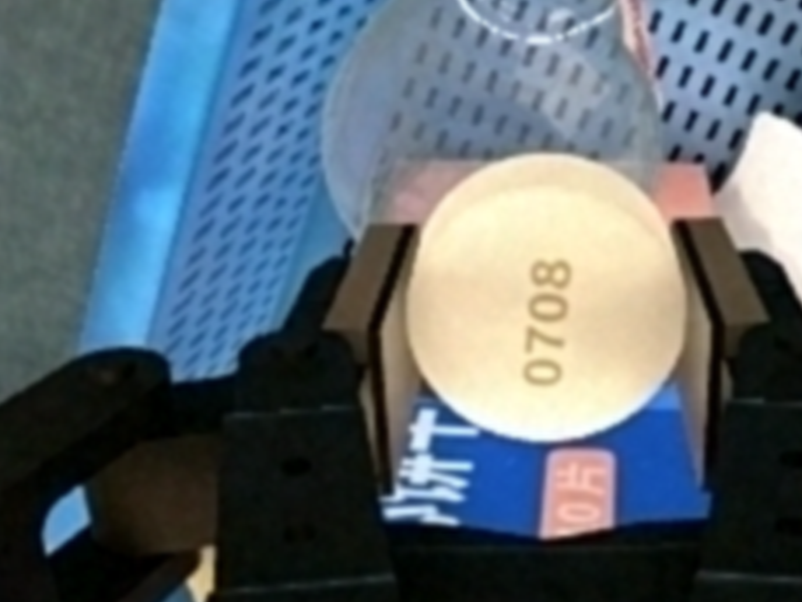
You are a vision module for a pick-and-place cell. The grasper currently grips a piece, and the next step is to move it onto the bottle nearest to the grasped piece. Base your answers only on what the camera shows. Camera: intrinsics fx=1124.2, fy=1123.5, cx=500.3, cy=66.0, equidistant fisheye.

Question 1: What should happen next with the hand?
Swing the piece's back end 3 deg left and 8 deg to the far side, pivoting on its leading end. Move the piece 12 mm left and 2 mm to the far side. Then push it straight on.
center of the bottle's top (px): (465,250)
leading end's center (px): (545,272)
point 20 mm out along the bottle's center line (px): (446,327)
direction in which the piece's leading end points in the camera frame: [0.03, -0.23, 0.97]
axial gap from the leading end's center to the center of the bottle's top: 5 mm
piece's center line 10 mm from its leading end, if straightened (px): (541,311)
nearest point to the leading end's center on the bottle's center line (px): (461,269)
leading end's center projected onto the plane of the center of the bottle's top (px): (548,254)
